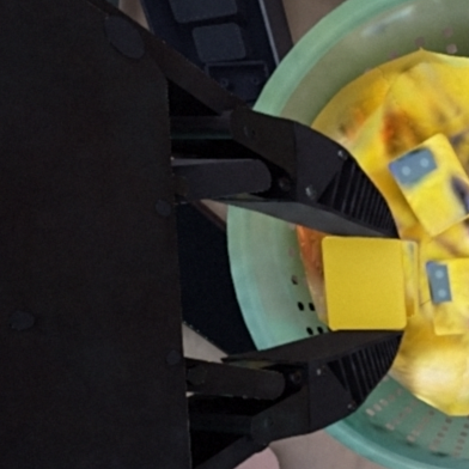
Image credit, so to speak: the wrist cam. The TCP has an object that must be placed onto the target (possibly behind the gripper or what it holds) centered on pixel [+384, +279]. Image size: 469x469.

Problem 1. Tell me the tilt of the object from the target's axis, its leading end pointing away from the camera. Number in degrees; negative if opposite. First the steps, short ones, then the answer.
If it were straight, the object would be seen about 24° from end-on
It's seen about 16° from end-on
Its tail end leans 24 - 16 = 8° towards the camera, so its leading end points away from the camera
=> 8

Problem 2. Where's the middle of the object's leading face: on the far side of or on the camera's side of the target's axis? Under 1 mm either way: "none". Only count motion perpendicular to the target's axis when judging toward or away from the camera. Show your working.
Leading end at (368, 283), target at (384, 279)
Gap along the axis ≈ 28.3 mm
Pushed straight on, it lands at (390, 276)
Its miss has a component of 7.0 px towards the camera
Scale that way ≈ 1.87 px/mm
Offset = 7.0 / 1.87 = 3.7 mm
=> camera's side

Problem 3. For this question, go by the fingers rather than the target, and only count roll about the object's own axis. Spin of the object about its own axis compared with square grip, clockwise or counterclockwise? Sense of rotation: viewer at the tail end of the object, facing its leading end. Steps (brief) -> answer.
Across its leading end, its midline runs from (365, 238) to (371, 327)
Square in the fingers, that would run from (366, 238) to (370, 327)
So it's rolled about 2° counterclockwise
=> counterclockwise

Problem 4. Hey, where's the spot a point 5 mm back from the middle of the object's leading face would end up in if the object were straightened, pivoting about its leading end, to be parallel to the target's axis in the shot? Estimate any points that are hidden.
(363, 285)
